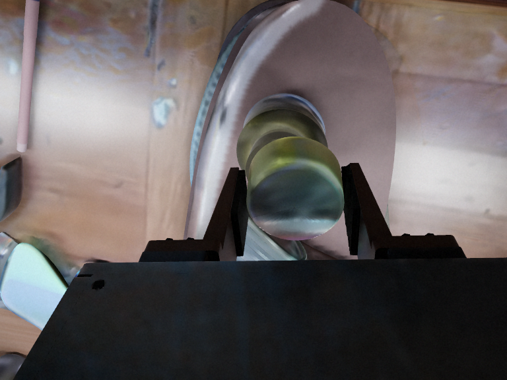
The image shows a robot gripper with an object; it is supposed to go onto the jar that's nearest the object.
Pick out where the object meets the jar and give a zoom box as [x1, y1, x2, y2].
[230, 80, 390, 240]
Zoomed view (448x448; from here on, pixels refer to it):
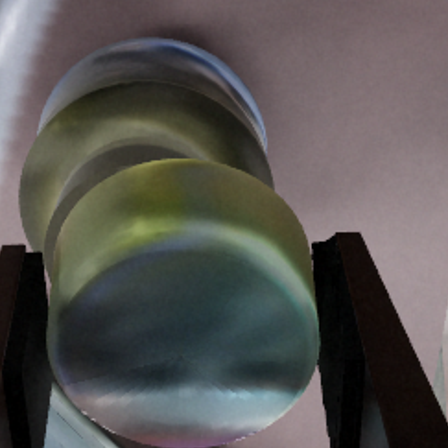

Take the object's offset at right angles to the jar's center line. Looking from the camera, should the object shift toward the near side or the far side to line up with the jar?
Far side

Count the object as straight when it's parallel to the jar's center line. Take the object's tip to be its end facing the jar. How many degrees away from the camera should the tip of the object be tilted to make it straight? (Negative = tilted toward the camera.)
14°

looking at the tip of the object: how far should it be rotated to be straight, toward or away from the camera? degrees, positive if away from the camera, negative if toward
+14°

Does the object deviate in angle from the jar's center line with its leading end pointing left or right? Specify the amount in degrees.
1 degree left

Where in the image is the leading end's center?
(181, 273)

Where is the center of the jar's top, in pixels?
(141, 257)

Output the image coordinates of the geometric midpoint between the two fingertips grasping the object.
(180, 305)

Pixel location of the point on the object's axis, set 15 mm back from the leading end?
(182, 325)

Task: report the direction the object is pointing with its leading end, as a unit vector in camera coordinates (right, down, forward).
[0.07, -0.62, 0.78]

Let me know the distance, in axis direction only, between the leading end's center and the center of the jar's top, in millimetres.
15.8

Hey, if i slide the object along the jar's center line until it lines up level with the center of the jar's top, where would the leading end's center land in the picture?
(181, 242)

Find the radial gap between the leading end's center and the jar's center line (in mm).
8.3
